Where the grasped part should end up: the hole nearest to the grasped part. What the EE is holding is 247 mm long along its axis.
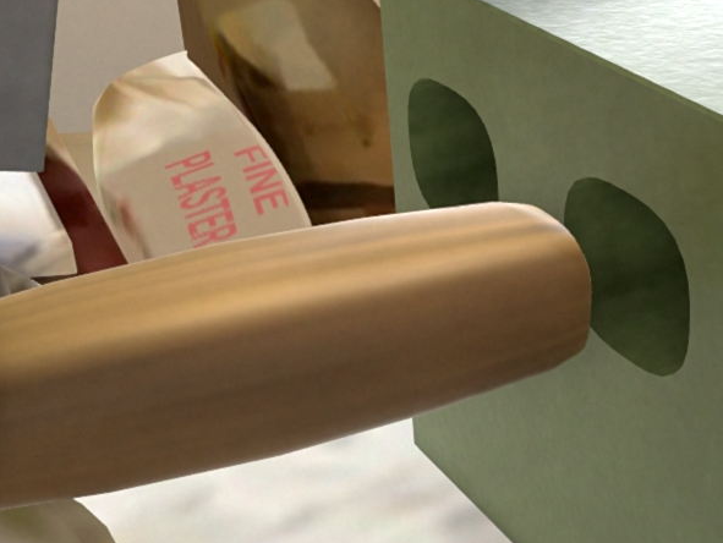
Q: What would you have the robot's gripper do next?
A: Tilt the grasped part's back end 3.8 degrees toward the bottom of the picture, pivoting on its leading end. Shift the grasped part 3 mm toward the bottom of the picture and 2 mm away from the viewer. Then push it straight in.
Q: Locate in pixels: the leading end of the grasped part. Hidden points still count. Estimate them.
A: (556, 276)
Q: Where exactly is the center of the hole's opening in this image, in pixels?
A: (623, 275)
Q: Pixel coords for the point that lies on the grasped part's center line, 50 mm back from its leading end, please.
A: (203, 358)
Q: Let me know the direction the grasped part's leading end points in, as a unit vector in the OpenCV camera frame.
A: [0.86, -0.20, 0.47]
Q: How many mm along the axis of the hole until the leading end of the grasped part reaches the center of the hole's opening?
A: 11 mm
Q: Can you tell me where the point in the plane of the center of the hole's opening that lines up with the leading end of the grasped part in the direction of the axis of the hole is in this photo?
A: (624, 255)
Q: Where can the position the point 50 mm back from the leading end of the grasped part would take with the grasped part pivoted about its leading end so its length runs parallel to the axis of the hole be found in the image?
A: (210, 384)
